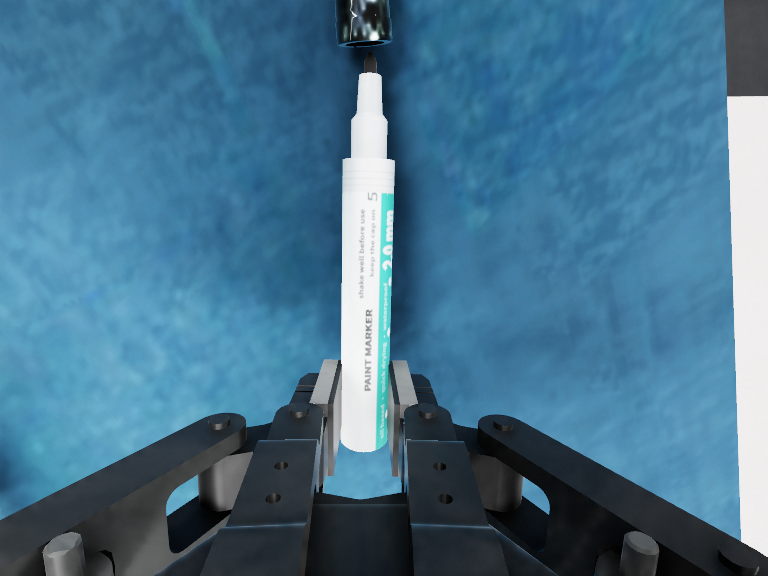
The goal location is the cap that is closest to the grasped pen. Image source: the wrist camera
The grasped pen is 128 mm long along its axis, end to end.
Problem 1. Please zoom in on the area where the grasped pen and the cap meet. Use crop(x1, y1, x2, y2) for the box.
crop(310, 30, 430, 150)
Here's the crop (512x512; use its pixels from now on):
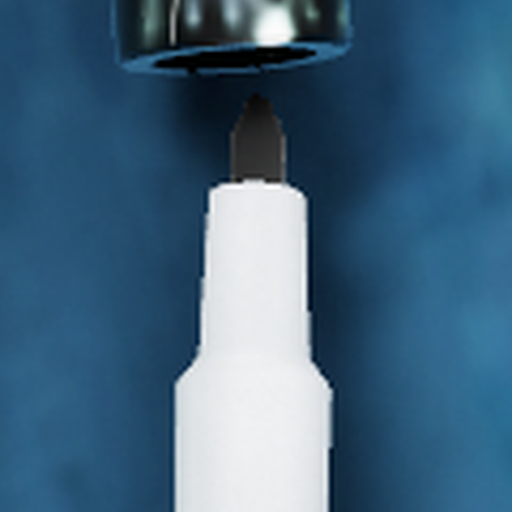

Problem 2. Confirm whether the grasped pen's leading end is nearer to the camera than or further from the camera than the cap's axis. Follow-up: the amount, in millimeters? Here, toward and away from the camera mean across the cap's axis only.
Can't tell exactly from this view: probably between 3.0 mm nearer and 8.0 mm further. A closer look or another angle would help.

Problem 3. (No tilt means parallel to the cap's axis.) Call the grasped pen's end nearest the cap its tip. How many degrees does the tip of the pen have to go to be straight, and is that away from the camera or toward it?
13°, toward the camera

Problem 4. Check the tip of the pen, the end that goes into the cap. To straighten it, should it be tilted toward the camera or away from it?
Toward the camera

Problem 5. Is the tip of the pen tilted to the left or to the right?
The tip is tilted to the right.

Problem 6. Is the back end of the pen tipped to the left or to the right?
left
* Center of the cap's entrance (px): [233, 59]
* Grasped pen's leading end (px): [258, 98]
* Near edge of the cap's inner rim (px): [232, 48]
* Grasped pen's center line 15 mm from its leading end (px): [255, 321]
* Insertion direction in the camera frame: [-0.07, -0.92, -0.40]
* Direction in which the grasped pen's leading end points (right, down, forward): [0.02, -0.98, -0.17]
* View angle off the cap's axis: 84°
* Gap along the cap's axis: 2.4 mm
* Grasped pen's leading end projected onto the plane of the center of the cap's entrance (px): [256, 60]
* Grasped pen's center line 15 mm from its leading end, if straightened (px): [275, 326]
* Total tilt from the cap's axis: 14°
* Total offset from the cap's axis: 2.4 mm
